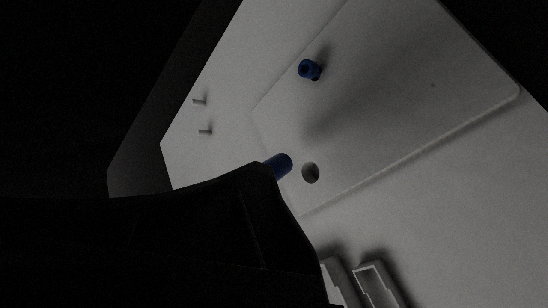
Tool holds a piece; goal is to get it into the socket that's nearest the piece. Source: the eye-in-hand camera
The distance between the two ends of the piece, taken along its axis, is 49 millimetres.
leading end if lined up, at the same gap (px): [288, 175]
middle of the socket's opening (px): [310, 172]

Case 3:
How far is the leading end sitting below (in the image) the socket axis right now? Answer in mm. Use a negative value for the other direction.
-9.2
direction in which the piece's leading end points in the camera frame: [0.51, -0.28, 0.81]

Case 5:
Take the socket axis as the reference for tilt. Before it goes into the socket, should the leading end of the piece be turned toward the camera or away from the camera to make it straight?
toward

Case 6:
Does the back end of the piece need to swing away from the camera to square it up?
Yes
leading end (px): [283, 163]
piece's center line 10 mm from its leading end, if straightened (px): [273, 164]
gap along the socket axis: 25.4 mm

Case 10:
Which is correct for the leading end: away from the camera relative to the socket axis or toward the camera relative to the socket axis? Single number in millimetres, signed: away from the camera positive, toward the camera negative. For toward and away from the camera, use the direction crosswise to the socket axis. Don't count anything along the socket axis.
3.2

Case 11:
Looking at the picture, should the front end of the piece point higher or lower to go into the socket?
lower

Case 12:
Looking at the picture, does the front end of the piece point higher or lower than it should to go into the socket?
higher
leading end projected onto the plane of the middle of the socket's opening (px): [305, 160]
